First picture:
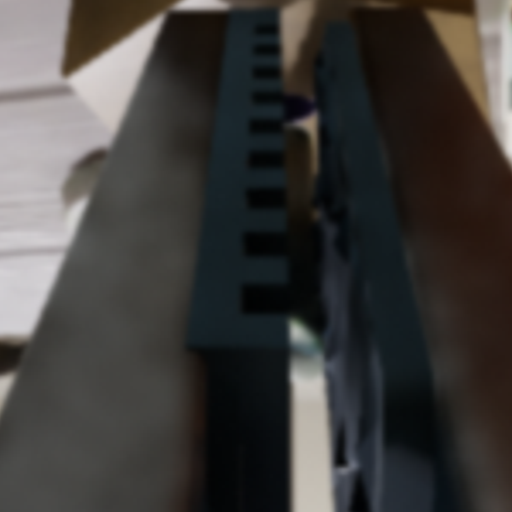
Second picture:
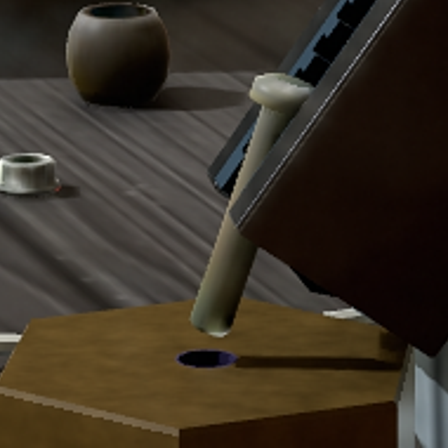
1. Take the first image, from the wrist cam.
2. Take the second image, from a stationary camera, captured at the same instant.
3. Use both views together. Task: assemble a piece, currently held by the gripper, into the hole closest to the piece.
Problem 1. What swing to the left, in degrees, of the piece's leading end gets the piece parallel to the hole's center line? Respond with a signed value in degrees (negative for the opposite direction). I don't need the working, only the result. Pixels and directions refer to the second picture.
-18.6
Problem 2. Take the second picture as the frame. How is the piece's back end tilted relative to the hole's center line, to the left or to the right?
right
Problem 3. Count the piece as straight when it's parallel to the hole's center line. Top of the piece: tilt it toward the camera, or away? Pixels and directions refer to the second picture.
Toward
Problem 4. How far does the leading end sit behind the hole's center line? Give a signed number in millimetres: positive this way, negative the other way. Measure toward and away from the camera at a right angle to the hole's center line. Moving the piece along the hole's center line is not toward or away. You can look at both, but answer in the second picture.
-0.4
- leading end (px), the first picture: (291, 134)
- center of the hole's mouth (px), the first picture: (287, 108)
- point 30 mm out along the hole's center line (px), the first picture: (289, 421)
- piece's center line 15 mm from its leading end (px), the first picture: (294, 254)
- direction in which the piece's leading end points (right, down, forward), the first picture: [0.03, -0.66, 0.75]
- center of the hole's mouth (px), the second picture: (206, 358)
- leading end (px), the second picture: (208, 330)
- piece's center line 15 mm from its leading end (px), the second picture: (256, 187)
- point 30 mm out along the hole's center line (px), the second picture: (205, 59)
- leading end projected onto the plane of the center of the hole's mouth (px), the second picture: (208, 360)
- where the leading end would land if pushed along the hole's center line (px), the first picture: (291, 108)
